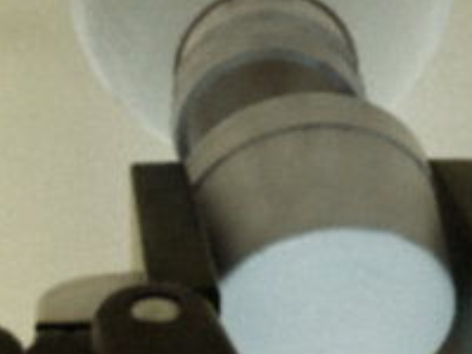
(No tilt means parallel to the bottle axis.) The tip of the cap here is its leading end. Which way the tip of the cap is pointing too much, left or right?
It points too much to the left.

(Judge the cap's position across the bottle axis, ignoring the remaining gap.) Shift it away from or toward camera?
Toward

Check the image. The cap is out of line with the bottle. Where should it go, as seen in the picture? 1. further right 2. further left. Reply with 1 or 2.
2

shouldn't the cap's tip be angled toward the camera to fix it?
no

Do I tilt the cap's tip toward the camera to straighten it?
No.

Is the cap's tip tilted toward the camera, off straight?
Yes.
